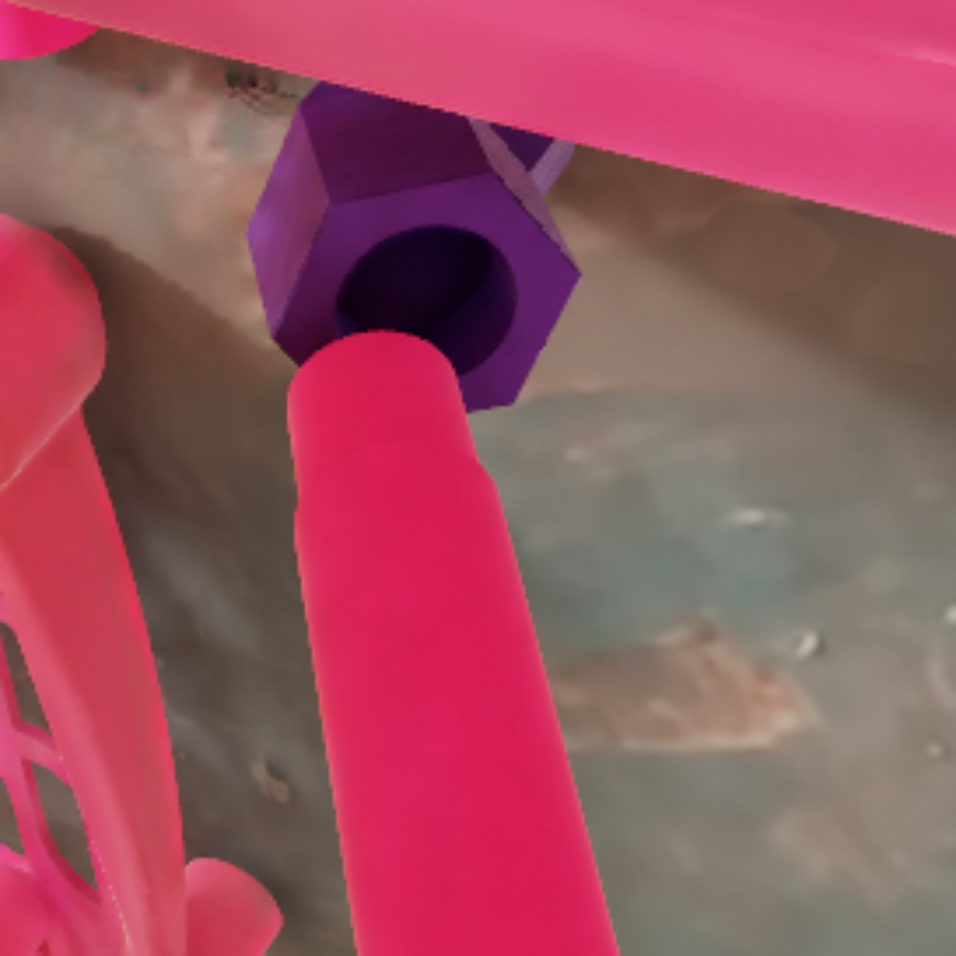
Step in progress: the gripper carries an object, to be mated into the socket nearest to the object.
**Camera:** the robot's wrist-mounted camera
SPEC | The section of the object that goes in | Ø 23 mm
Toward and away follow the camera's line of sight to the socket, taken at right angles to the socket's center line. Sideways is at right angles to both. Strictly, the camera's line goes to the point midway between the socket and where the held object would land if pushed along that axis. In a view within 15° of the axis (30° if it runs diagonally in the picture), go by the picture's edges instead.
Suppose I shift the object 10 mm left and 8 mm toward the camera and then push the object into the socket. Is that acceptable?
No. That move goes the wrong way. Swing the object's back end 4° right and 8° toward the camera, pivoting on its leading end. Move the object 10 mm right and 8 mm toward the camera. Then guide it straight in.

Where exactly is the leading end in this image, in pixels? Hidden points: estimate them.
(370, 395)

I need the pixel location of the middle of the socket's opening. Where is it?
(425, 308)

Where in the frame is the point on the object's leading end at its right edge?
(454, 370)

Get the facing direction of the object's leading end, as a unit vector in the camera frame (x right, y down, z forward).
[0.00, -0.70, 0.71]

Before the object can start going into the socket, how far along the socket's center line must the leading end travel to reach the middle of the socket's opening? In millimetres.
4 mm

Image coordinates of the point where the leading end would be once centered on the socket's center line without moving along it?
(431, 323)

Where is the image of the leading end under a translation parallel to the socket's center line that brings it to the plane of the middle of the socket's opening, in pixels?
(366, 379)
